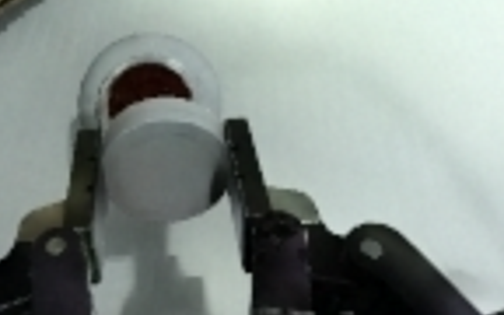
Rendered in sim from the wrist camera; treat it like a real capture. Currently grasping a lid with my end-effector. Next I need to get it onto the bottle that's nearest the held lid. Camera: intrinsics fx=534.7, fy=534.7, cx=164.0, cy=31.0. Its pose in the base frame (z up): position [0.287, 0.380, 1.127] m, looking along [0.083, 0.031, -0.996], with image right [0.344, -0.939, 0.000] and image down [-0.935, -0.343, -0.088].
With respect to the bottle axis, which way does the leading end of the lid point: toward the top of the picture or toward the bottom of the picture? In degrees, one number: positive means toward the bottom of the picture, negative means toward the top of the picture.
-32
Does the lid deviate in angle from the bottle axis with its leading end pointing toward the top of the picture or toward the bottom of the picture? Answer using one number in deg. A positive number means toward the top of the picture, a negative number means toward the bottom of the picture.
+32
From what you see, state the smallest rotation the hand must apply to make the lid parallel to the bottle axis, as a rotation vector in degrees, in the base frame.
[-12, 29, 0]
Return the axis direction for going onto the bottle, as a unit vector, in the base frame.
[0.00, 0.00, -1.00]
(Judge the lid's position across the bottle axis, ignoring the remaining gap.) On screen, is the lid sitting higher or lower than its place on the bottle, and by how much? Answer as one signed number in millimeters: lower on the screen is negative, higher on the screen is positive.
-12 mm
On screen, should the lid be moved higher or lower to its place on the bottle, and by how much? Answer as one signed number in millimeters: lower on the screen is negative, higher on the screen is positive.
+12 mm
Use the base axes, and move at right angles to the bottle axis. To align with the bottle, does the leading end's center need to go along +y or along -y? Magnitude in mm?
10 mm +y
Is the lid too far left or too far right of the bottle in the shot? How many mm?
Right, 6 mm
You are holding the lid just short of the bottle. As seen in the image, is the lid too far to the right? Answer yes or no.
Yes
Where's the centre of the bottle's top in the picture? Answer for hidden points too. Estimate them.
(148, 107)
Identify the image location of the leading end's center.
(165, 150)
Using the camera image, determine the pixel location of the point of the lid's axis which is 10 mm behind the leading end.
(166, 171)
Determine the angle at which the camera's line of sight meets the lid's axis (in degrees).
39
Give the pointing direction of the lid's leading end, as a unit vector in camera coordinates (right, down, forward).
[-0.03, -0.45, 0.89]
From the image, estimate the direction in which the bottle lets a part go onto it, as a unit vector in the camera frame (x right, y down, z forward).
[0.00, 0.09, 1.00]
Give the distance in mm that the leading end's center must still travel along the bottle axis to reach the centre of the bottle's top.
Unclear when looking along the axis: roughly 9 to 28 mm. A look from the side would help.
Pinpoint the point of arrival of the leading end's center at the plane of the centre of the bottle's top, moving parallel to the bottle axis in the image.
(165, 145)
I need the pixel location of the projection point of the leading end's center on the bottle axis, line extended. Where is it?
(147, 110)
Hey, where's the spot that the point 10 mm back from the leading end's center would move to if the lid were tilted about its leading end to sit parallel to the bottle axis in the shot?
(165, 154)
